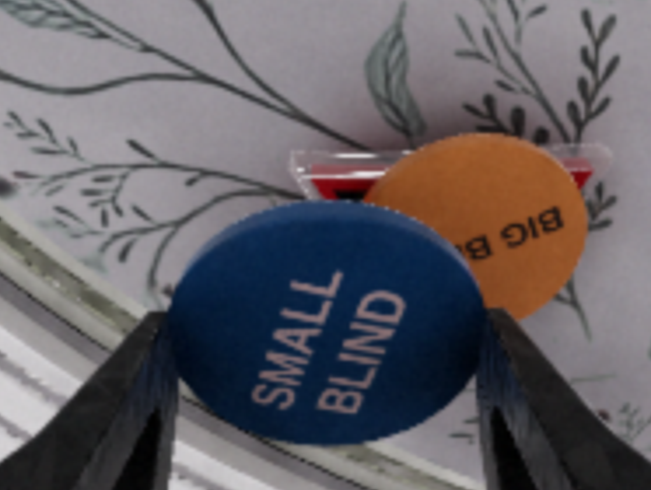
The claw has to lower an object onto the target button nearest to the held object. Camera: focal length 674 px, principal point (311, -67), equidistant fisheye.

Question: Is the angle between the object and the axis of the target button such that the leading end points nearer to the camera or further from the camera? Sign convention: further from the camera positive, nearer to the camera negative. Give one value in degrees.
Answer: +0.7

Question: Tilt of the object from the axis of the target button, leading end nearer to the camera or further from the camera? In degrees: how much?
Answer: 0.7° further

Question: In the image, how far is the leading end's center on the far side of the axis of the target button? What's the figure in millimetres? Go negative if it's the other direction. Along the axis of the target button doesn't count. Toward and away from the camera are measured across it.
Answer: -11

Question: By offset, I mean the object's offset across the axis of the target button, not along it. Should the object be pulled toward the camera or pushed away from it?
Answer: pushed

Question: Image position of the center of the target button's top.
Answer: (473, 250)

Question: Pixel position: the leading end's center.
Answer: (327, 327)

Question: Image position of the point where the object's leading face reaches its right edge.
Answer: (481, 302)

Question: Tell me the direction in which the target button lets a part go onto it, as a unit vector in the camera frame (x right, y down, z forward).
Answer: [0.04, -0.13, 0.99]

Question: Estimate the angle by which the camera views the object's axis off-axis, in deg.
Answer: 40.3

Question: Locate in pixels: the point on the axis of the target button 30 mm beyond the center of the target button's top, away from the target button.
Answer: (502, 347)

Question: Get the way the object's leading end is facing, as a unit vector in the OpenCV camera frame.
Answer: [0.02, -0.12, 0.99]

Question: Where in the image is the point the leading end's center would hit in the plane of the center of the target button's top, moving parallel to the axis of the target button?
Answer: (330, 228)

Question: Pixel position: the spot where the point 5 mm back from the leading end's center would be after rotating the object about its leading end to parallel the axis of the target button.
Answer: (326, 347)
